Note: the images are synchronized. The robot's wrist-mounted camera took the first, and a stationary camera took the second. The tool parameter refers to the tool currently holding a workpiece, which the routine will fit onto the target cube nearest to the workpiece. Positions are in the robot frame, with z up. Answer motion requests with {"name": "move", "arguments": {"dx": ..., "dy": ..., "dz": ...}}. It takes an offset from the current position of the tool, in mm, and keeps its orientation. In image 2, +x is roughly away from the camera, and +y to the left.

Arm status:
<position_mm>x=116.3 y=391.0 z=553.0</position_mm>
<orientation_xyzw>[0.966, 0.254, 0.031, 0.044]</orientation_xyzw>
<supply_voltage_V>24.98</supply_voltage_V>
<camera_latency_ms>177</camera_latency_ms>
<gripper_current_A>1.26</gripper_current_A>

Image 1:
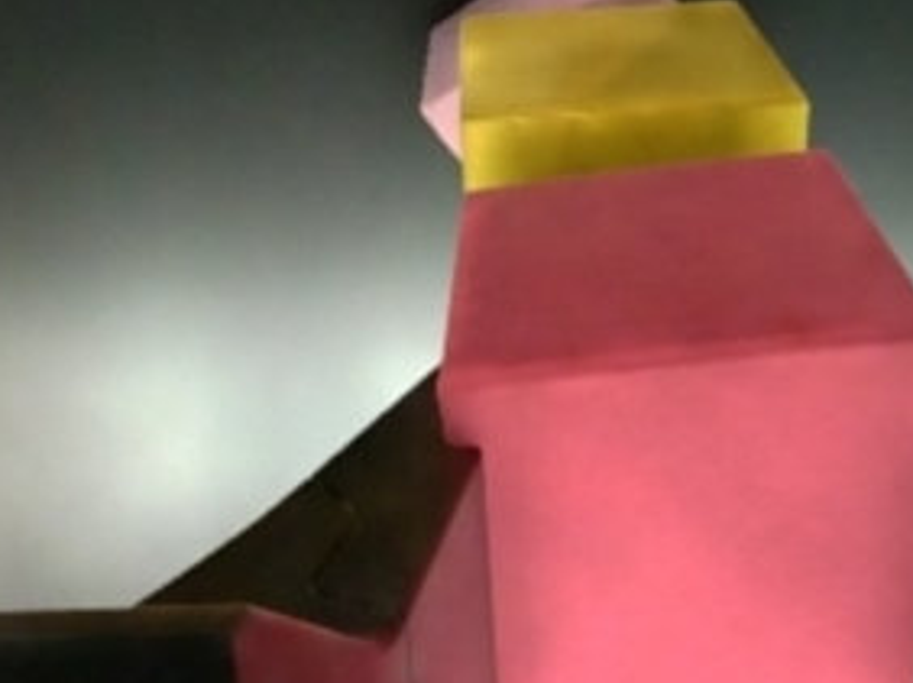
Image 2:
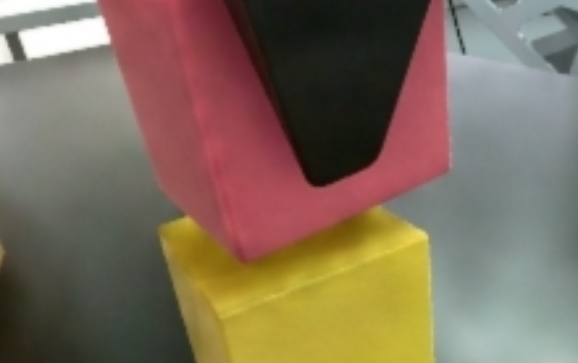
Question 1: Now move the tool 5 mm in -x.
{"name": "move", "arguments": {"dx": -5.0, "dy": 0.0, "dz": 0.0}}

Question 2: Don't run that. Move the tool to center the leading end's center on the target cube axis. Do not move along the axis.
{"name": "move", "arguments": {"dx": -3.2, "dy": 3.1, "dz": 0.0}}
